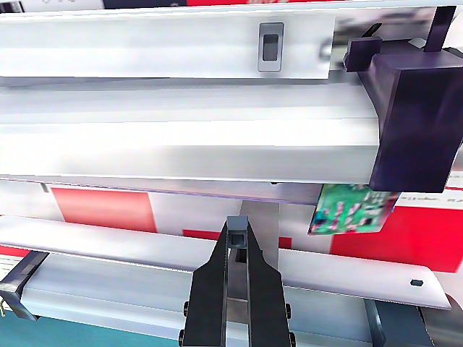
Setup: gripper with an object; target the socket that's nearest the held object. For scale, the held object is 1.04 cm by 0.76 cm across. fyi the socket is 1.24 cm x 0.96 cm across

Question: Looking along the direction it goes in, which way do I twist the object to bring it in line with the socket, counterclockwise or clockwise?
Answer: Twist it 9° clockwise.
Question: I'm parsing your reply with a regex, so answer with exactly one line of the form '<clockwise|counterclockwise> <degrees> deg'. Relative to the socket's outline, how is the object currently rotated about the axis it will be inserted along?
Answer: counterclockwise 9 deg
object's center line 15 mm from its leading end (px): (237, 227)
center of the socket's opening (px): (249, 256)
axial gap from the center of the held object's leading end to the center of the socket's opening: 1.1 cm
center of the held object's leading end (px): (237, 242)
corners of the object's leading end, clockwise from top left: (228, 236), (247, 235), (247, 248), (227, 249)
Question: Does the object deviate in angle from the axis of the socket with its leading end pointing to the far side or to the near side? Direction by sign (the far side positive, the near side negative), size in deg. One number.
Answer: 19
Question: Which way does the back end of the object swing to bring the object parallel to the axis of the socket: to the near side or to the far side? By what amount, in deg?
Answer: far side, 19°
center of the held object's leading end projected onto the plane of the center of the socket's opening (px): (237, 257)
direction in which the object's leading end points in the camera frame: [0.03, 0.68, 0.74]
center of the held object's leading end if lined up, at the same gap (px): (249, 241)
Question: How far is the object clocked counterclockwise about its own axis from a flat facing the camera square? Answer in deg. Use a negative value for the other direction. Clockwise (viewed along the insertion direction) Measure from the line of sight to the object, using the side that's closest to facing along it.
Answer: -1
